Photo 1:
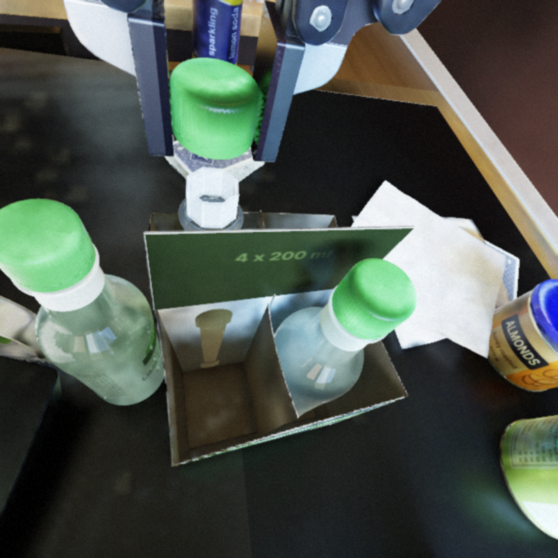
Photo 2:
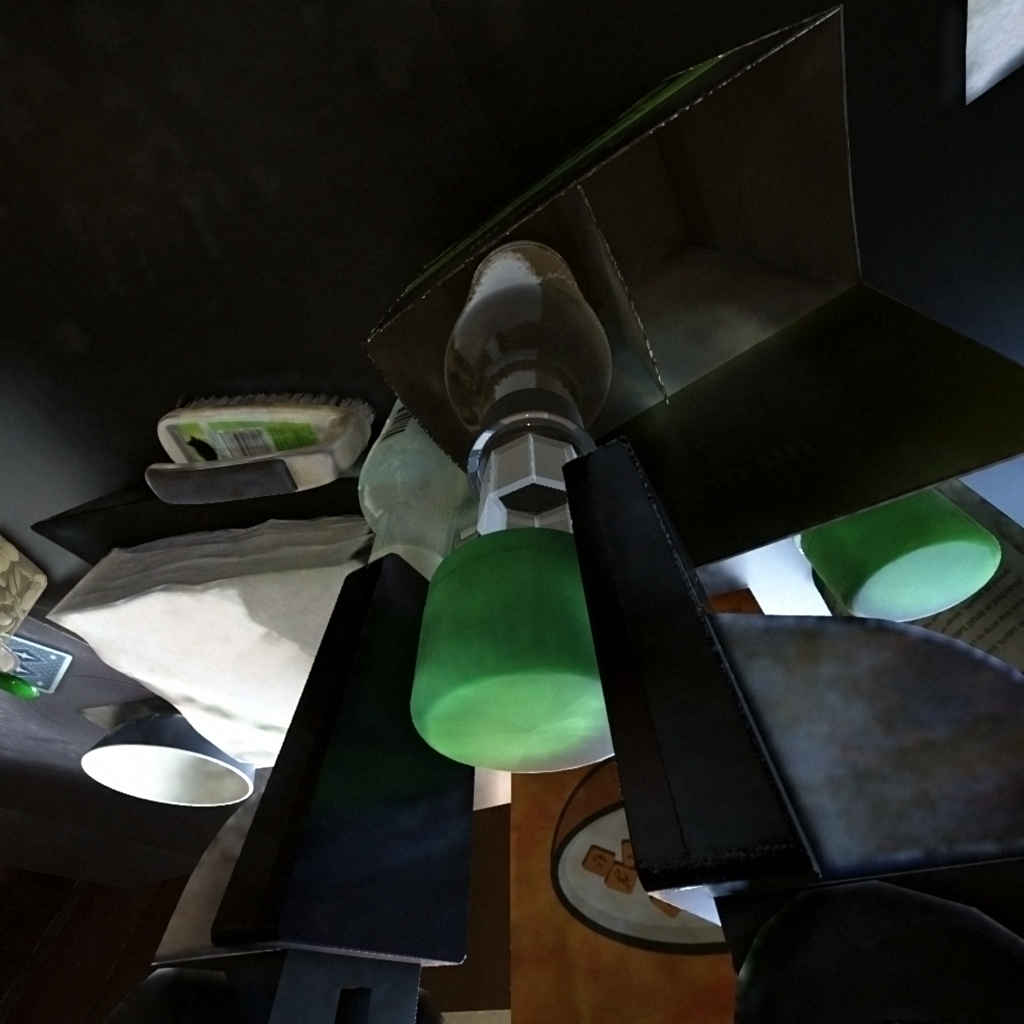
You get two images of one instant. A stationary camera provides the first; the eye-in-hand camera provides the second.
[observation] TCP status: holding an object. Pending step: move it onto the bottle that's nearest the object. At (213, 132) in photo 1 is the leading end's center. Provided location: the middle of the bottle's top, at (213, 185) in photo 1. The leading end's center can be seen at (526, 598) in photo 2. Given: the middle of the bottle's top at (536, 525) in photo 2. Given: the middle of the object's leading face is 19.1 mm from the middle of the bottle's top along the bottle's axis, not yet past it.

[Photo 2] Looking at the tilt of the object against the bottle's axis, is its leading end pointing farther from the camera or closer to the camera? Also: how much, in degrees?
Closer, 1 degree
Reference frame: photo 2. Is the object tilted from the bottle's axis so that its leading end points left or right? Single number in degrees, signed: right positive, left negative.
-1
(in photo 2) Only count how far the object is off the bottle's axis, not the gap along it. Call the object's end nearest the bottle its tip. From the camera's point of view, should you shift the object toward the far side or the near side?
The far side
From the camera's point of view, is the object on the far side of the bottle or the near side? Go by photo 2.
The near side
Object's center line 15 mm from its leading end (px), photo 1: (216, 87)
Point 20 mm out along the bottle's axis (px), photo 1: (215, 138)
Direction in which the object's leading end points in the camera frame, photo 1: [-0.22, 0.49, 0.84]
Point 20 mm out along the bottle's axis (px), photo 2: (543, 620)
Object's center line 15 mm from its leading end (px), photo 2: (532, 710)
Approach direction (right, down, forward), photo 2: [0.00, -0.63, 0.78]
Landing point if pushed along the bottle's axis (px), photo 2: (523, 508)
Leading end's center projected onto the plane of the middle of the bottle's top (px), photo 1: (211, 177)
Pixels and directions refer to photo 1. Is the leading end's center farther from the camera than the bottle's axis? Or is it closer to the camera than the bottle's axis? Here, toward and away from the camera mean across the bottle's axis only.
Farther
